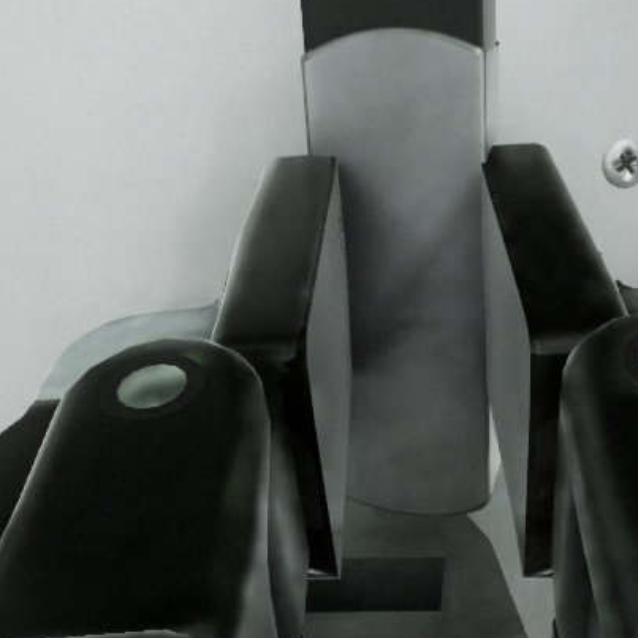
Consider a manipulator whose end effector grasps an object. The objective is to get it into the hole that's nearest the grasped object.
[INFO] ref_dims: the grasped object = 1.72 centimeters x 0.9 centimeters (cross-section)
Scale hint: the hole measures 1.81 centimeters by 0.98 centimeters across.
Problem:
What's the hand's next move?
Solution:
Swing the object's tail end 5 degrees to the right and 4 degrees away from the viewer, pivoting on its leading end. Roll it 20 degrees anticlockwise, as seen from its tail end. Move the object 5.3 mm to the left and 11.1 mm toward the viewer. Then push it straight in.
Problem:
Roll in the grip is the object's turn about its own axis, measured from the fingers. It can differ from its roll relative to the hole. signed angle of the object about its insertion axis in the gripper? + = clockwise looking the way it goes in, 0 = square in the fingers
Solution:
+14°
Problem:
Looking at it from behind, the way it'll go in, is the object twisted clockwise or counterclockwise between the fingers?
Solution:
clockwise
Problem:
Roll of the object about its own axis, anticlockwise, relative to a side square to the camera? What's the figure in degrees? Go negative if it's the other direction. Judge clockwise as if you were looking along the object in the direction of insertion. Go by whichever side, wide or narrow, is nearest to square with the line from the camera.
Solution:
-14
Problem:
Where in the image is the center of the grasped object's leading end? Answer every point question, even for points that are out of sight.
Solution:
[419, 495]
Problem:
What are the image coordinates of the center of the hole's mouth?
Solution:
[365, 583]
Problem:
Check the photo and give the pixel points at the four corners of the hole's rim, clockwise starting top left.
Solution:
[278, 558], [445, 557], [460, 610], [276, 612]
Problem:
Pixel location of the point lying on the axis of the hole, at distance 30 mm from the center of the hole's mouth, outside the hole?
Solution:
[378, 303]
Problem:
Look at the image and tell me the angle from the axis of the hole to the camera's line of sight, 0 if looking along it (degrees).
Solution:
57
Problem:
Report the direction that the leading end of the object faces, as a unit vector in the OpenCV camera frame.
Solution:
[0.06, 0.93, 0.36]
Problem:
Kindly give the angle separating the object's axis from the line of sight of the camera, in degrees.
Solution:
59
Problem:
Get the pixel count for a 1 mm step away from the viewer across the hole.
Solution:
5.5
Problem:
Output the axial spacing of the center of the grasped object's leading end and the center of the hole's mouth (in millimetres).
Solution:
4.6
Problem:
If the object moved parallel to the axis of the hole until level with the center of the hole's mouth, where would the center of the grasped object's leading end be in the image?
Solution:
[417, 531]
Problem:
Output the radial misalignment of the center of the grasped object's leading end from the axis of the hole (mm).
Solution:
12.3
